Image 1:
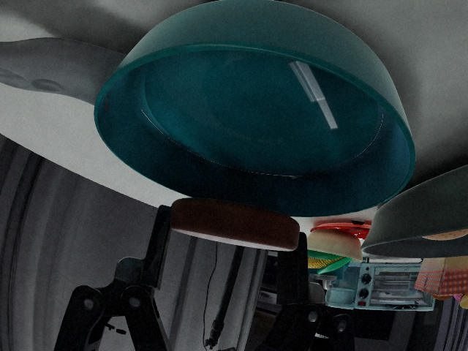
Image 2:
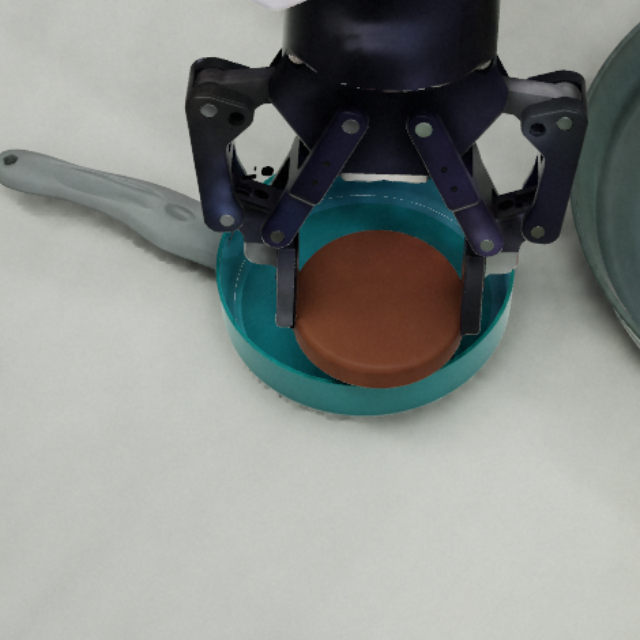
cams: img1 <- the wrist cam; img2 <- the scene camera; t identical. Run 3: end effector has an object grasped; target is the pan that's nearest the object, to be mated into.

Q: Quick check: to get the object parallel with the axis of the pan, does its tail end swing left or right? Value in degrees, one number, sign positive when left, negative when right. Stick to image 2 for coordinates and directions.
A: 1
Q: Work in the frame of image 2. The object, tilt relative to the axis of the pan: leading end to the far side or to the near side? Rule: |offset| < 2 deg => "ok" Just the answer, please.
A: ok
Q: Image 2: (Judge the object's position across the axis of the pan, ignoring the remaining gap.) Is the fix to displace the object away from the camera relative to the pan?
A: Yes
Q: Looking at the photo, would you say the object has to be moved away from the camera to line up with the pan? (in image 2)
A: Yes
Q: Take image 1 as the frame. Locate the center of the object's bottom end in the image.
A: (237, 215)
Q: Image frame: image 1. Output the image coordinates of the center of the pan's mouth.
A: (246, 179)
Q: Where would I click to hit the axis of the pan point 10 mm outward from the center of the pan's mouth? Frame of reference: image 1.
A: (240, 205)
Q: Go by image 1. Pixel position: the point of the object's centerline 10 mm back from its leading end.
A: (233, 235)
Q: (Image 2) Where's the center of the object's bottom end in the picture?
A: (379, 318)
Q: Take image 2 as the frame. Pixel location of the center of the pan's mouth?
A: (365, 263)
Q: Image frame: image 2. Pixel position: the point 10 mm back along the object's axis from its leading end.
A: (379, 302)
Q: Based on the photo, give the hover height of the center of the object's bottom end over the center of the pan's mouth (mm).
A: 8.1
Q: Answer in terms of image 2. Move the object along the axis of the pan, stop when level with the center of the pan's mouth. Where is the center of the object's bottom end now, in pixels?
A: (379, 331)
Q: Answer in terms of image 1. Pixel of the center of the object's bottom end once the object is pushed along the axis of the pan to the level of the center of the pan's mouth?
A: (240, 200)
